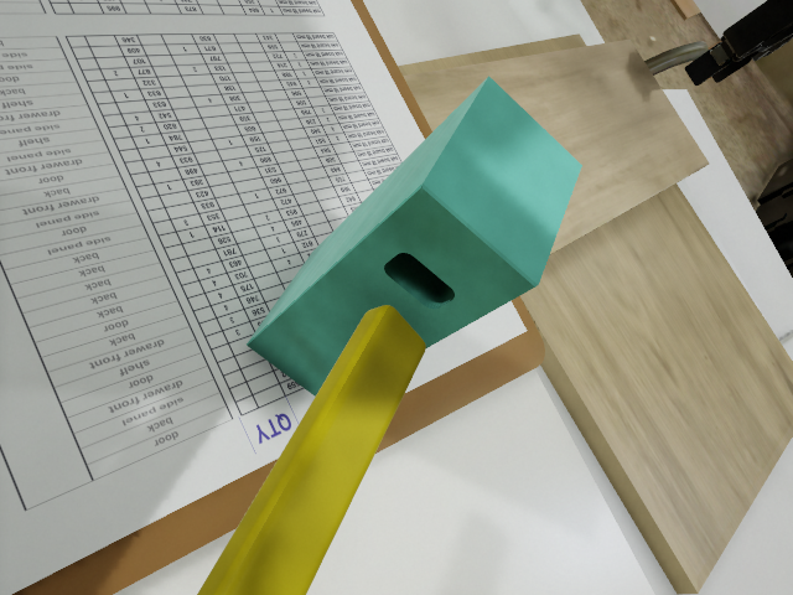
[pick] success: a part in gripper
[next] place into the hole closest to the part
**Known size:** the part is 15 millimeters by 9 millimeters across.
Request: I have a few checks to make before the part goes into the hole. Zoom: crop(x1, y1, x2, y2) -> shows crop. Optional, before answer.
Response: crop(210, 180, 610, 580)
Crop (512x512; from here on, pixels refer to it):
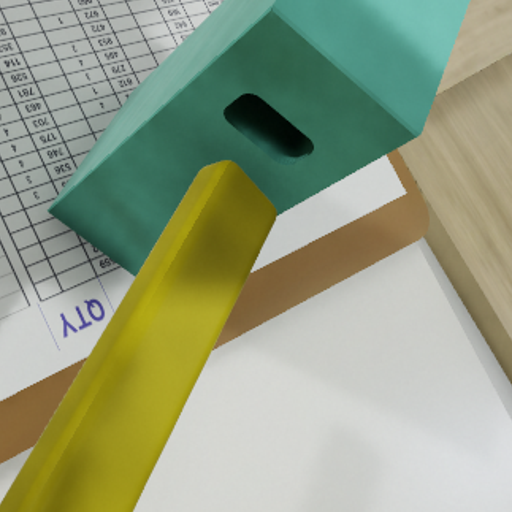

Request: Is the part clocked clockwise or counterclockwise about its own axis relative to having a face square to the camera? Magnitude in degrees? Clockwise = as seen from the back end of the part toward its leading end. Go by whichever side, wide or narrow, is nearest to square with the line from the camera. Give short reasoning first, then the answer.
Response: Across its leading end, its midline runs from (216, 158) to (267, 214)
Square to the camera, that would run from (205, 166) to (279, 206)
So it's rolled about 31° clockwise
Answer: 31° clockwise

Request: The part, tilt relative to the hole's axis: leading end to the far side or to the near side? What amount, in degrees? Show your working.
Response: If it were straight, the part would be seen about 54° from end-on
It's seen about 54° from end-on
Its back end leans 54 - 54 = 0°
Answer: 0°

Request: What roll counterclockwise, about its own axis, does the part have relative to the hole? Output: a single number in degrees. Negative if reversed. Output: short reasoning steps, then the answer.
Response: Across its leading end, its midline runs from (216, 158) to (267, 214)
Matched to the hole, that would run from (210, 160) to (273, 212)
So it's rolled about 13° clockwise
Answer: -13

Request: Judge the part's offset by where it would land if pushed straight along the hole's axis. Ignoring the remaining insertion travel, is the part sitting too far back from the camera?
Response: Yes.

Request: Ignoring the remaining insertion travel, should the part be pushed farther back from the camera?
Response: No.

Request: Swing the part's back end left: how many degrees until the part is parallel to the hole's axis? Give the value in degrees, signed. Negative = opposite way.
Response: 0

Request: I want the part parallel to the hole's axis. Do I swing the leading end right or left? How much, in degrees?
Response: 0°

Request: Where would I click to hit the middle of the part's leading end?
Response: (242, 186)

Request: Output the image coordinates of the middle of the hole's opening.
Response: (268, 130)

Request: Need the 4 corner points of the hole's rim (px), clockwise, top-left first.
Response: (217, 113), (249, 88), (320, 147), (285, 169)

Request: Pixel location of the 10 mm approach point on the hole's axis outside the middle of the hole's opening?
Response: (247, 169)

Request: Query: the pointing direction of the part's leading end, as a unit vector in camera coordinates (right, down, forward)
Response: [0.39, -0.68, 0.62]

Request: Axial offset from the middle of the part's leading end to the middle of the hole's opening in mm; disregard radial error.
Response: 12.3 mm

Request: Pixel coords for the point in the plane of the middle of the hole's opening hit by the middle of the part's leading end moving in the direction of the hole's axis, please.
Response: (268, 138)
